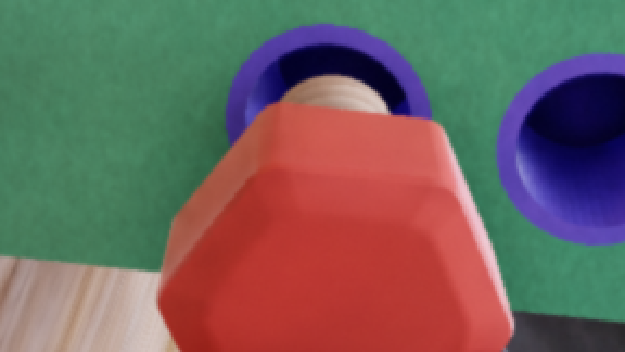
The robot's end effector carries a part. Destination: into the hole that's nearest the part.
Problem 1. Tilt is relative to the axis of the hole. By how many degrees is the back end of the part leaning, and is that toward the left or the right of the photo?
7.5°, toward the right.

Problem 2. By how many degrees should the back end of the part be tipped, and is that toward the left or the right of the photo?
7.5°, toward the left.
